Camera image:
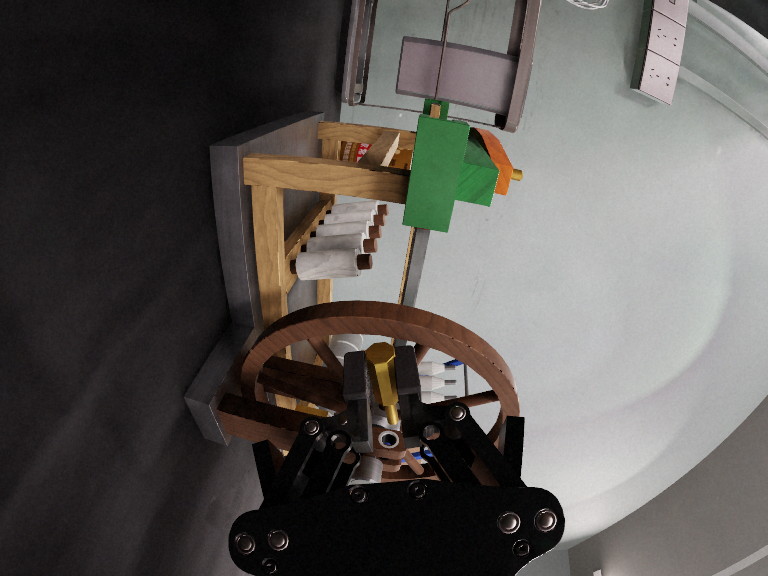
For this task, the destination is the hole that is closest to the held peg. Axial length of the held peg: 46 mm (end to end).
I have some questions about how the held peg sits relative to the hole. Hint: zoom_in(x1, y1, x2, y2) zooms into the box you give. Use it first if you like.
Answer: zoom_in(350, 350, 460, 460)
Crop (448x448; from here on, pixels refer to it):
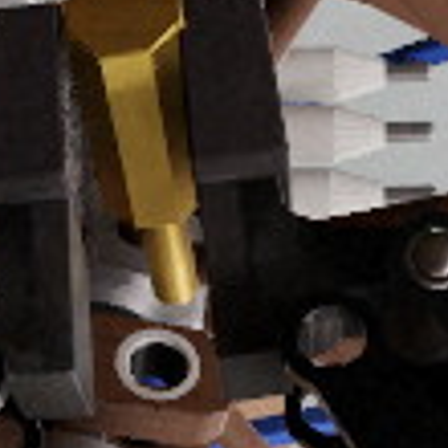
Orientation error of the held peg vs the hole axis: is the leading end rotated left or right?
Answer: Right
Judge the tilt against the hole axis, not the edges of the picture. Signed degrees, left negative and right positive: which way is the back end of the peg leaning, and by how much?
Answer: -11°
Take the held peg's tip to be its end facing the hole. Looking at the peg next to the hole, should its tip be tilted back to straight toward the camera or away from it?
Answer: Its tip should be tilted back toward the camera.
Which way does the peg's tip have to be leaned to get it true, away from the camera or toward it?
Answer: Toward
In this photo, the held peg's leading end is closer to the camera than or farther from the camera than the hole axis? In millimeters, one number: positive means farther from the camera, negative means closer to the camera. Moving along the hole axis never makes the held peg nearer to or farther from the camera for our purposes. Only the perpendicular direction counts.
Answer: 8
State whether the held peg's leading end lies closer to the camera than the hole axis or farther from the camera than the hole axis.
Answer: Farther
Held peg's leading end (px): (175, 289)
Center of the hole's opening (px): (157, 364)
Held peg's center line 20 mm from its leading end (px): (155, 186)
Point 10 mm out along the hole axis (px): (167, 316)
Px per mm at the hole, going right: 9.4
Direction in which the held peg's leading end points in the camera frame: [0.12, 0.79, 0.60]
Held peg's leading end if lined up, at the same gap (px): (161, 346)
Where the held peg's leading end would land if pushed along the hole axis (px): (171, 307)
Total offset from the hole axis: 8 mm
